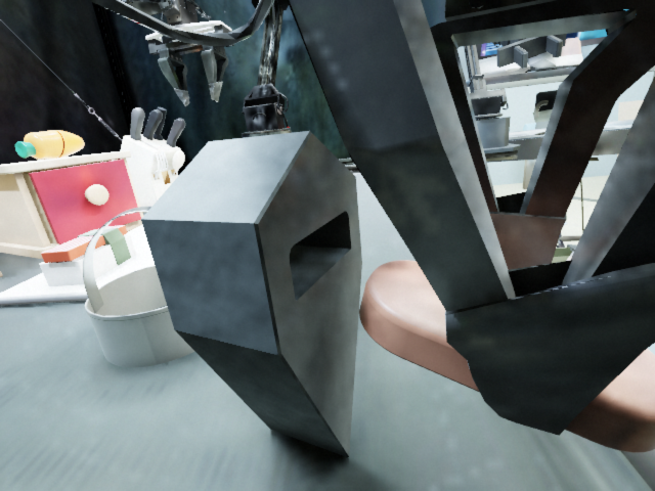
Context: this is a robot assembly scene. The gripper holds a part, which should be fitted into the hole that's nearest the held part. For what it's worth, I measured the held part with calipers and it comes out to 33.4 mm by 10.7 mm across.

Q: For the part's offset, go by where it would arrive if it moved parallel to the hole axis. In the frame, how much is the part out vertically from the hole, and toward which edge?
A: 9.0 mm, toward the bottom edge

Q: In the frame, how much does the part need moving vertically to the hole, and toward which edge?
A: 9.0 mm, toward the top edge

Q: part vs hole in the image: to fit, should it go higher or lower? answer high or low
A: high

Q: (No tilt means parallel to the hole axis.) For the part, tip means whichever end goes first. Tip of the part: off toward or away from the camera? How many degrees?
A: Toward, 7°

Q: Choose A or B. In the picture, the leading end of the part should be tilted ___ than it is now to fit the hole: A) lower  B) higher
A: A

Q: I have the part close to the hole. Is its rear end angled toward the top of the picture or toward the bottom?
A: Bottom

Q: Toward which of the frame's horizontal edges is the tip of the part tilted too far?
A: Toward the top edge

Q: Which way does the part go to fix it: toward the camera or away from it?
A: Toward the camera, 4.3 mm.
